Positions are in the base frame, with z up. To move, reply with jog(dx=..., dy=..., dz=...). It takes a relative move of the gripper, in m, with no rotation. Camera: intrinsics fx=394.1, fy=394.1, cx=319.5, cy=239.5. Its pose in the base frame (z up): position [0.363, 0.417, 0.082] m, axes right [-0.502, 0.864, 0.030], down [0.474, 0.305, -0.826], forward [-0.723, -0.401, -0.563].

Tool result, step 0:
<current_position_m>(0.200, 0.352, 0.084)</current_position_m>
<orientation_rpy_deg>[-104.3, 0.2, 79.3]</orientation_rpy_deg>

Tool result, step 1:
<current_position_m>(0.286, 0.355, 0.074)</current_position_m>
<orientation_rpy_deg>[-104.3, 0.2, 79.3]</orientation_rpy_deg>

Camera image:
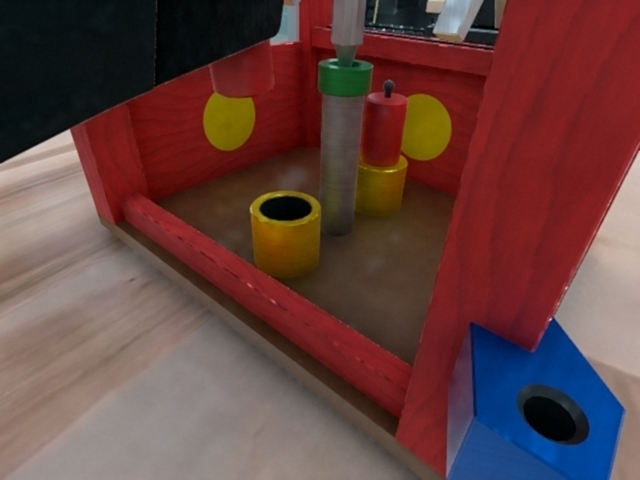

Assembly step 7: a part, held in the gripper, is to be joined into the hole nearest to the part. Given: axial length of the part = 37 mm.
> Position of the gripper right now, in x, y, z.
(0.286, 0.355, 0.074)
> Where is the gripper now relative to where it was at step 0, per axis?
(0.086, 0.003, -0.010)
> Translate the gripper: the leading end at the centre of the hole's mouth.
jog(dx=-0.006, dy=0.007, dz=-0.032)
